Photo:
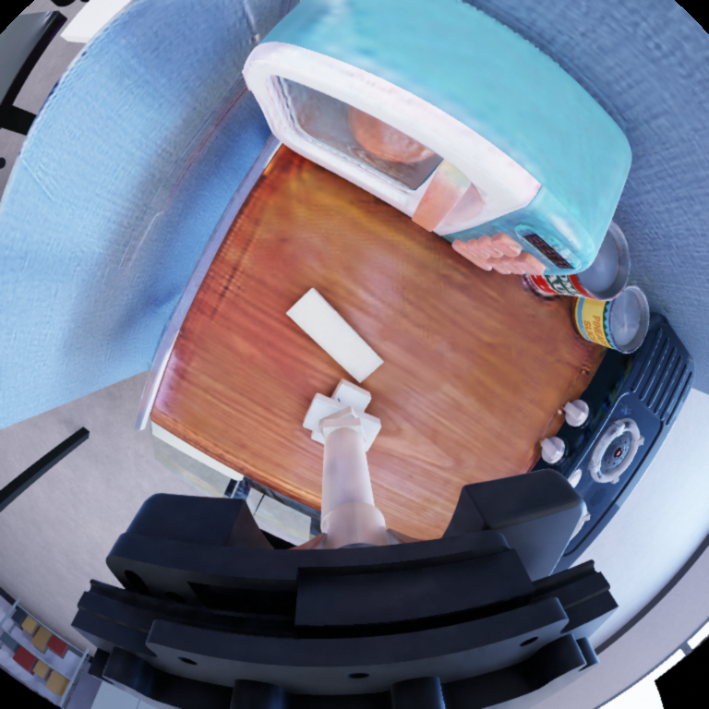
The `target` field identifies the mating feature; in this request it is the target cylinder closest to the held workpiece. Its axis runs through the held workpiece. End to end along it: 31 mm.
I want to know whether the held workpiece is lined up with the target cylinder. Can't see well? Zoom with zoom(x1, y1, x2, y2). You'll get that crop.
zoom(280, 470, 410, 600)
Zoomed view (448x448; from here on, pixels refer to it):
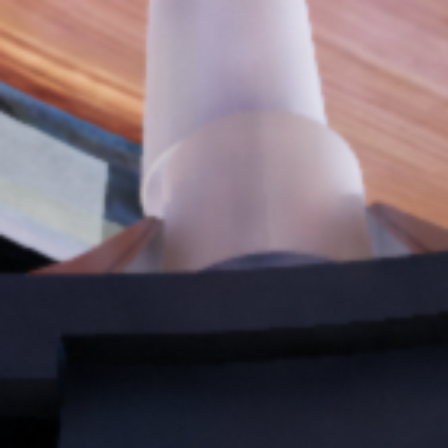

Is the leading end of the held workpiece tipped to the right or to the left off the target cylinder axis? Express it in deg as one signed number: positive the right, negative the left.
0.4

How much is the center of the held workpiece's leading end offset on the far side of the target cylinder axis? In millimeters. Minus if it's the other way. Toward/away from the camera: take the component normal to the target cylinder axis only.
-5.7

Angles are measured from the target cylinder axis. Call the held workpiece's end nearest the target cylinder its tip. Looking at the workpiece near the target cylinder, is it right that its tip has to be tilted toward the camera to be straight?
Yes

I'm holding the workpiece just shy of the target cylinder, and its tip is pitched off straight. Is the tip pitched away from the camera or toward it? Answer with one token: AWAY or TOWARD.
AWAY
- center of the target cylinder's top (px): x=239, y=202
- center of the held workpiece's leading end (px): x=262, y=183
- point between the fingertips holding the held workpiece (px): x=258, y=234
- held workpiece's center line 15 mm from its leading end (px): x=265, y=249
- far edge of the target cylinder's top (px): x=243, y=265
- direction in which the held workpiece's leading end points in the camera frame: [-0.03, -0.18, 0.98]
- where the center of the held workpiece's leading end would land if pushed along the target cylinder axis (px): x=261, y=175
